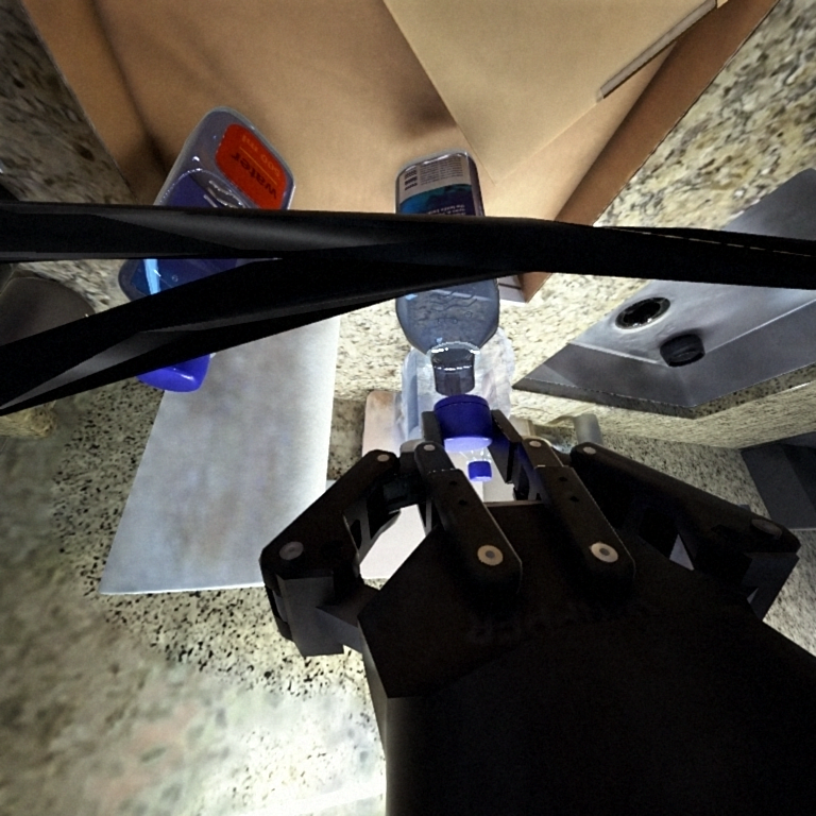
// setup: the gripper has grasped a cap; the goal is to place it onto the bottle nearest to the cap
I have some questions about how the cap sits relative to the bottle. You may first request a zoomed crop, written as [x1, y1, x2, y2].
[380, 340, 510, 470]
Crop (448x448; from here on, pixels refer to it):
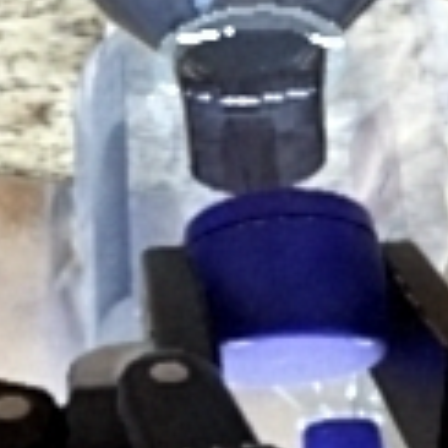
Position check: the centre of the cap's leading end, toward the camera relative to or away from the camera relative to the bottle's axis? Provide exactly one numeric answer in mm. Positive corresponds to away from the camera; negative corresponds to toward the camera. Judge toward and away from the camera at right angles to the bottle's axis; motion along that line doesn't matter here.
-4.9
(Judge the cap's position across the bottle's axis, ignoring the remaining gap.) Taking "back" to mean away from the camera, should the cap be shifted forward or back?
back
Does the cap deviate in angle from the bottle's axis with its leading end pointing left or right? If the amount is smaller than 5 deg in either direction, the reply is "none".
none
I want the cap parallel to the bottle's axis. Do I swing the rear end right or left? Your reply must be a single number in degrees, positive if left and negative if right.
0
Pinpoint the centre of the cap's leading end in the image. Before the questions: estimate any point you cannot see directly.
(275, 226)
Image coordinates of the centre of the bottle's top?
(258, 163)
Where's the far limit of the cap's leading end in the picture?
(278, 261)
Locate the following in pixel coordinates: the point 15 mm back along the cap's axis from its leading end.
(284, 319)
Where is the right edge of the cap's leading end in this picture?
(373, 217)
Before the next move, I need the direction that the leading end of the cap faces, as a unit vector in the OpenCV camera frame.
[-0.02, -0.92, 0.40]
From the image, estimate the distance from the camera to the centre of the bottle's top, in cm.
18.0 cm
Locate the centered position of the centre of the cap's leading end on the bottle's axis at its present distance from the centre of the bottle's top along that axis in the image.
(264, 240)
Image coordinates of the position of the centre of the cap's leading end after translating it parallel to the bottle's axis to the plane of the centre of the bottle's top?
(268, 148)
